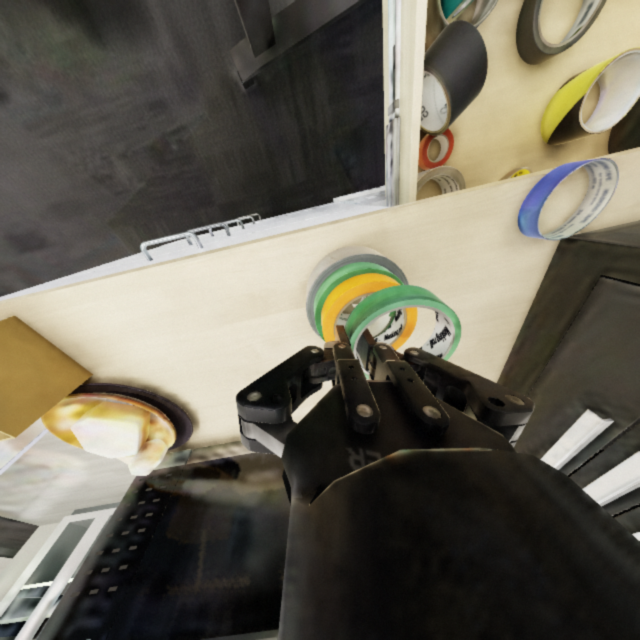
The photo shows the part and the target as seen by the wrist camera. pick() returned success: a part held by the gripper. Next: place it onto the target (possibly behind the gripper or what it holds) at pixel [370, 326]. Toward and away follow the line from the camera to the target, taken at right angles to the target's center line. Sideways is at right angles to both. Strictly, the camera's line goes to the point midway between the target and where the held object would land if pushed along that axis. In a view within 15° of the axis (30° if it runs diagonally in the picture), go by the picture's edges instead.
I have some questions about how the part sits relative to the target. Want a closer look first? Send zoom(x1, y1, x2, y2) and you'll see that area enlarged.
zoom(260, 180, 480, 400)
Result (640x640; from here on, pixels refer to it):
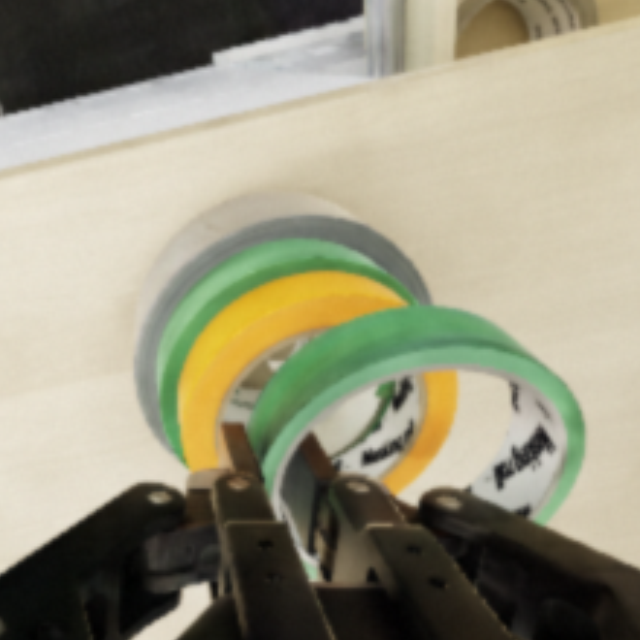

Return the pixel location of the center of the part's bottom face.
(386, 436)

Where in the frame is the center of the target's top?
(320, 426)

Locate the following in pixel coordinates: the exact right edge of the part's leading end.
(531, 368)

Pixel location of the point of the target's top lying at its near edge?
(253, 319)

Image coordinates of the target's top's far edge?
(373, 510)

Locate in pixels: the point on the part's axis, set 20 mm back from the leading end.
(408, 477)

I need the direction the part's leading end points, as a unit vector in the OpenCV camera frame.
[-0.01, -0.55, 0.84]

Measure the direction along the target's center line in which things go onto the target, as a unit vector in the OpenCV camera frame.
[-0.07, -0.53, 0.85]

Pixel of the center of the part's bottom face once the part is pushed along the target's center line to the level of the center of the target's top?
(355, 391)

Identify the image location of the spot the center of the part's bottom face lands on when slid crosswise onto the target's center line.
(345, 475)

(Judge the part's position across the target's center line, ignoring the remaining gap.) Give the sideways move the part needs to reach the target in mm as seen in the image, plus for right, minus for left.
-17.4 mm

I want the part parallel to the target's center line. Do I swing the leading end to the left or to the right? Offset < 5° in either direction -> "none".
none

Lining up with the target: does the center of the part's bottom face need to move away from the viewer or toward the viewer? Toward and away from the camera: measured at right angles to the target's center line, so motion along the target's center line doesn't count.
away
